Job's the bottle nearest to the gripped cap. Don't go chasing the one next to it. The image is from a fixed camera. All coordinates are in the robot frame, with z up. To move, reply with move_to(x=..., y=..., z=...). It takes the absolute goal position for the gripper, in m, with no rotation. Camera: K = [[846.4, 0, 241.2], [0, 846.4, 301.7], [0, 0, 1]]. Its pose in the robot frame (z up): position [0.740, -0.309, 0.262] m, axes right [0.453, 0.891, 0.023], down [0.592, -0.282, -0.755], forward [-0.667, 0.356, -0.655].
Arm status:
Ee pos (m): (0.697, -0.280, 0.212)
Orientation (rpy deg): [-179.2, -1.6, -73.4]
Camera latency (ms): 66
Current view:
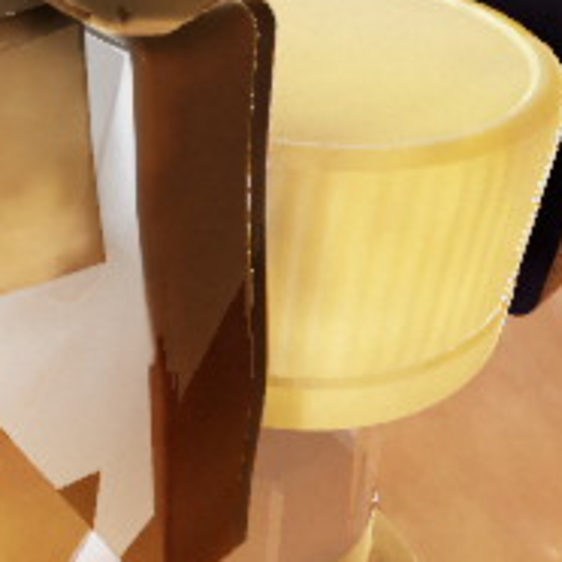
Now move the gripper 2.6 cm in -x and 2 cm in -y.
move_to(x=0.671, y=-0.300, z=0.212)
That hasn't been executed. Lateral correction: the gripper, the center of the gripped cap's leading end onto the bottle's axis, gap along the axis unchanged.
move_to(x=0.695, y=-0.284, z=0.212)
